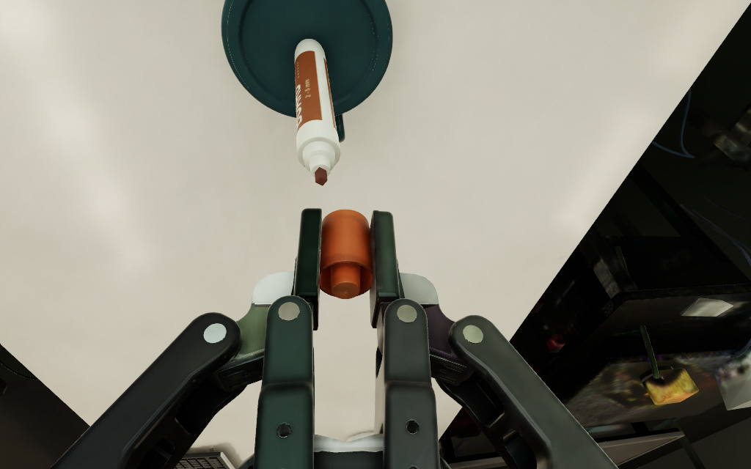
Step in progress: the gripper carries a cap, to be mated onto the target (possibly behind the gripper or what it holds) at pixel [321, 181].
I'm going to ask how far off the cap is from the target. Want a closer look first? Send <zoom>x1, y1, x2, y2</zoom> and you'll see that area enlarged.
<zoom>230, 130, 400, 300</zoom>
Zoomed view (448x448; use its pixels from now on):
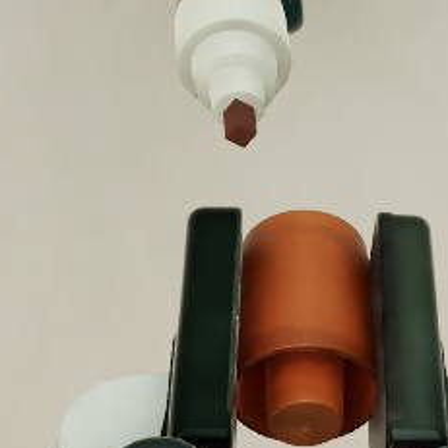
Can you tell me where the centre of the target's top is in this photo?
(241, 137)
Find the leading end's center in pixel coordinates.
(303, 256)
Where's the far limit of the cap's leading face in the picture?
(307, 300)
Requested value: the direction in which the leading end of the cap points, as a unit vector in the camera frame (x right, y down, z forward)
[-0.06, -0.70, 0.71]
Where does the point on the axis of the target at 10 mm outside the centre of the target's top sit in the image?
(245, 183)
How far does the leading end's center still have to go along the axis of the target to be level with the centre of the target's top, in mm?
16.5 mm
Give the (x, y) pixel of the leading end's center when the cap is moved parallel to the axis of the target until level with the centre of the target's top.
(293, 178)
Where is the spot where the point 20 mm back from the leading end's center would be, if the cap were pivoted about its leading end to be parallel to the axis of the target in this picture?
(318, 367)
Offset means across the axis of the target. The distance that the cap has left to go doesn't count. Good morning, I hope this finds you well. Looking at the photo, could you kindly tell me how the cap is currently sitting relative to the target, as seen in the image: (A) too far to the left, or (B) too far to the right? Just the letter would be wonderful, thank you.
B
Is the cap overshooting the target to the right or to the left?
right
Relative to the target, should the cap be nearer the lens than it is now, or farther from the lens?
Nearer
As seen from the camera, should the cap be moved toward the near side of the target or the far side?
near
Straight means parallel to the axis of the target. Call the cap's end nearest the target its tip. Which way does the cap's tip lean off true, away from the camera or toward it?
Away
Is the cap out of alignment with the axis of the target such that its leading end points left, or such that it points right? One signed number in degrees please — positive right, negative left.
+5.1
